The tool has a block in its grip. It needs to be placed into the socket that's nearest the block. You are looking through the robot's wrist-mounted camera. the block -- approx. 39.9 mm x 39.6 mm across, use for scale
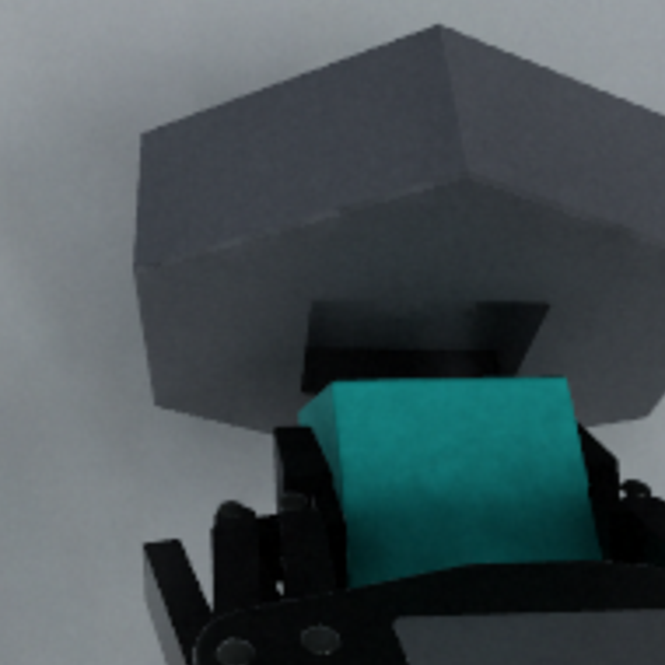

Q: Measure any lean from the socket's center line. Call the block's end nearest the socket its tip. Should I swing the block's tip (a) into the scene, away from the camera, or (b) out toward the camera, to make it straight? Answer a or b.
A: a
